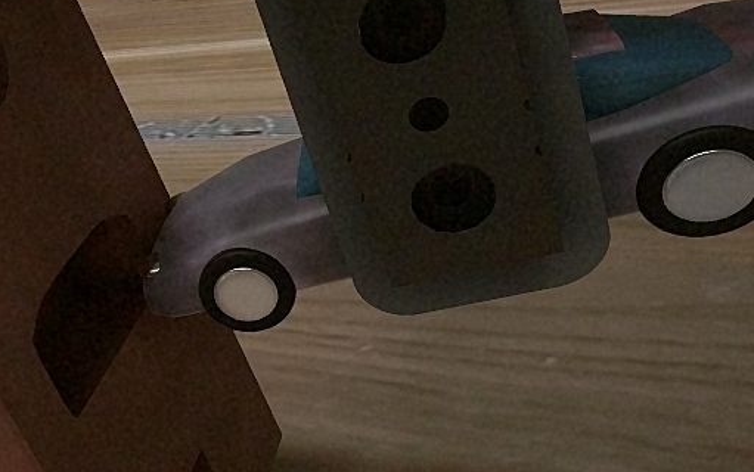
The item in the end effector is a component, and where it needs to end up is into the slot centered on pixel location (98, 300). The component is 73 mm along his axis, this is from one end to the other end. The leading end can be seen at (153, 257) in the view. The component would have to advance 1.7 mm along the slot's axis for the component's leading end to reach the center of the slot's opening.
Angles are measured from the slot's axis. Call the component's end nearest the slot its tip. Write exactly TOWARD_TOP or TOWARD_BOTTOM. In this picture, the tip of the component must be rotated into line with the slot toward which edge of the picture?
TOWARD_TOP

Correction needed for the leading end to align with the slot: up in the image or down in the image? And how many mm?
Down, 3.8 mm

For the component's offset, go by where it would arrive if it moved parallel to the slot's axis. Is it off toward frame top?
Yes

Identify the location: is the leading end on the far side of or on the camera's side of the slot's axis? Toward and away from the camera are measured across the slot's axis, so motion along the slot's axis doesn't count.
Far side

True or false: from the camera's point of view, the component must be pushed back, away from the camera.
False

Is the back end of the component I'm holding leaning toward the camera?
No.

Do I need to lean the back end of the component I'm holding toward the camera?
Yes.
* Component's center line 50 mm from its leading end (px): (583, 138)
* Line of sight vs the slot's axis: 57.5°
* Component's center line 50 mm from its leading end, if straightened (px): (588, 156)
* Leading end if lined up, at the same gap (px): (110, 297)
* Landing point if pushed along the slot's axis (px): (142, 260)
